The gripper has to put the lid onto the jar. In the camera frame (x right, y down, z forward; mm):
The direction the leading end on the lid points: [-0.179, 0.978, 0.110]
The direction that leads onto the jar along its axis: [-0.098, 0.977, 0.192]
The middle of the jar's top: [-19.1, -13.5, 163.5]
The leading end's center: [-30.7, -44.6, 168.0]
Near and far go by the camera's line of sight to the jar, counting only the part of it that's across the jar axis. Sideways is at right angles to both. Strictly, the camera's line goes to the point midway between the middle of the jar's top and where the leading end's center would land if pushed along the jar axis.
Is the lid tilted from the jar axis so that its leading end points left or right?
Left
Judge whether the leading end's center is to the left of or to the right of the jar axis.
Left
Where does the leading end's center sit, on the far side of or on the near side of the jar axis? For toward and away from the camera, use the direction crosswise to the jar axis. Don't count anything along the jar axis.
Far side
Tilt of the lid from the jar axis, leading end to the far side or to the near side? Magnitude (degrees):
4° to the near side
